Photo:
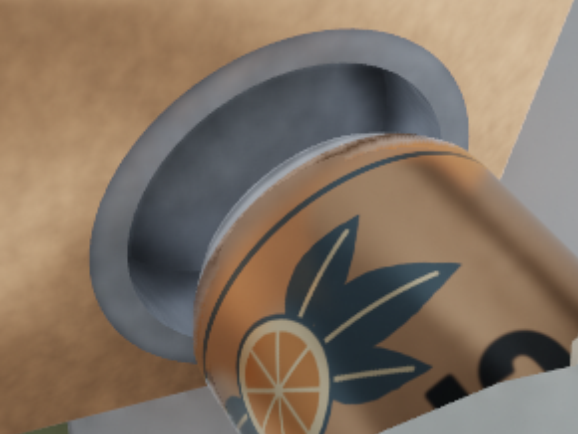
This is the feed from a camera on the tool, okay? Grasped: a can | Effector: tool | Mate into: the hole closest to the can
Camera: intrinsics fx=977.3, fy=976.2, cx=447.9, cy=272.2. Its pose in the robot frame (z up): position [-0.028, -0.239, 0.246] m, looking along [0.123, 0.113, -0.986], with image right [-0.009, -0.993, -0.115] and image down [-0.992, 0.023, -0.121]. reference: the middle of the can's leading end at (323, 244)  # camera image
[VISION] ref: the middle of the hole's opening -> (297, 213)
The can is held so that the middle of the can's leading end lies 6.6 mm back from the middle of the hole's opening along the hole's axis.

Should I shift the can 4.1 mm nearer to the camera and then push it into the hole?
Yes. It's already straight, so go ahead.

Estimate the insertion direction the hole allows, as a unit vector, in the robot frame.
[0.71, 0.59, -0.38]

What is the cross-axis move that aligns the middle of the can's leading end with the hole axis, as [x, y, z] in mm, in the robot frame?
[1.2, 1.1, 3.8]

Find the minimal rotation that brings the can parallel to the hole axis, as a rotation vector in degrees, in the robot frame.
[-1, 1, -1]

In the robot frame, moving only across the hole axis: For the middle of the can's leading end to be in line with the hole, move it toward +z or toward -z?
+z

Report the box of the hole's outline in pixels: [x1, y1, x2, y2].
[127, 63, 441, 340]

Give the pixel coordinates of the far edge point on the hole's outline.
(357, 291)

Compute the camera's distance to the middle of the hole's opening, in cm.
19.2 cm

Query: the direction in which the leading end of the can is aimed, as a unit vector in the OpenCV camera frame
[-0.57, -0.64, 0.52]

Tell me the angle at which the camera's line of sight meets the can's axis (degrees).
53°

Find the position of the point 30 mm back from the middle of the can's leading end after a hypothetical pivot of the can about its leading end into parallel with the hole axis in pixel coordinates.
(405, 350)

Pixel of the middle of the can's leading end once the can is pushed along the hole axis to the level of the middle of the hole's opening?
(307, 223)
